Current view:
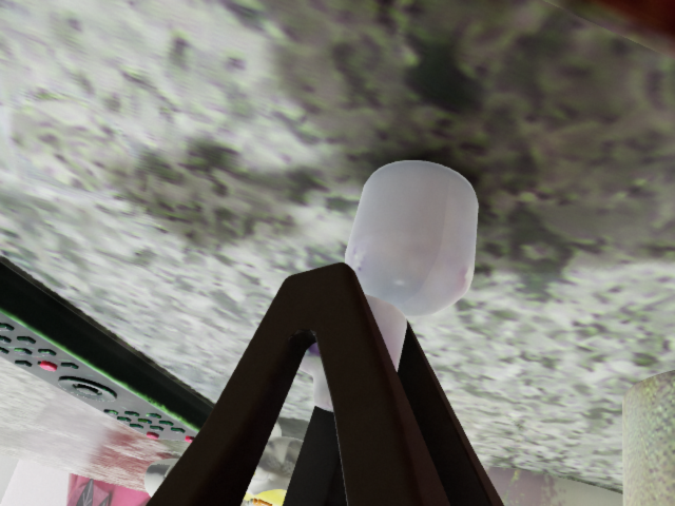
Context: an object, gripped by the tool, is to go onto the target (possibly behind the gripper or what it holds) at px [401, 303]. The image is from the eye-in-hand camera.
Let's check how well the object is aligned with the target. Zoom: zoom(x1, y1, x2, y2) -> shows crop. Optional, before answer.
zoom(240, 206, 540, 506)
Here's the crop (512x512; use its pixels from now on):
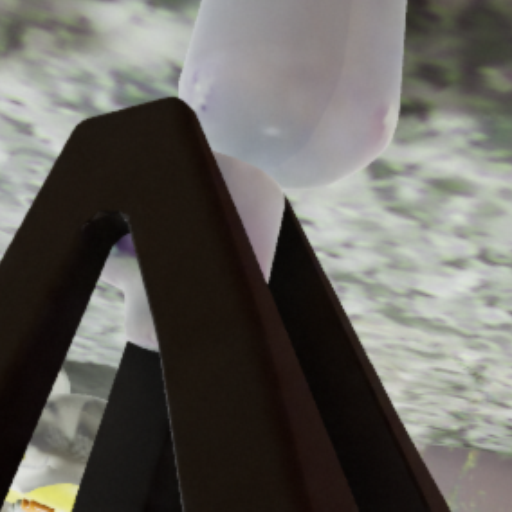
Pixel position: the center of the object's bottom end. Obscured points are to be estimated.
(193, 177)
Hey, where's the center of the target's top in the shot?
(275, 167)
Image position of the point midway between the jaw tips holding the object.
(184, 152)
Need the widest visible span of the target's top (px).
130 px
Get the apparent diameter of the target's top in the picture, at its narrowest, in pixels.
57 px
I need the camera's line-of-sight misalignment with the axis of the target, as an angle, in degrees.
64 degrees
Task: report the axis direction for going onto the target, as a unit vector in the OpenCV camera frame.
[0.20, -0.85, 0.49]
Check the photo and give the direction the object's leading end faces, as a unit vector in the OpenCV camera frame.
[0.20, -0.89, 0.41]
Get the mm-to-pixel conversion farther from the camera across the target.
3.4
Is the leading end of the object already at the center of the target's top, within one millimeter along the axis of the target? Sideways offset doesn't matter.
no
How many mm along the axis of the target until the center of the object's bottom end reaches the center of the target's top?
7.9 mm
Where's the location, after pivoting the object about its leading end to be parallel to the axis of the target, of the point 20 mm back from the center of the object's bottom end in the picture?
(160, 334)
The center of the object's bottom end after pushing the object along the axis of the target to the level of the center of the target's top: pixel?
(204, 120)
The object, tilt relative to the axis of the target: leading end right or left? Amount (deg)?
0 degrees
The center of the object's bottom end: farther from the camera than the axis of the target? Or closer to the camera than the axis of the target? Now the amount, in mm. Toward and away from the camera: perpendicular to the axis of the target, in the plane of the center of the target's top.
closer, 9.3 mm
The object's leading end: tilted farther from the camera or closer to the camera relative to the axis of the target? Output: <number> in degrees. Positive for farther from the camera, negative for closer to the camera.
-5
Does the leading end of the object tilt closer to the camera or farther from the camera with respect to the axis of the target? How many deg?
closer, 5 degrees
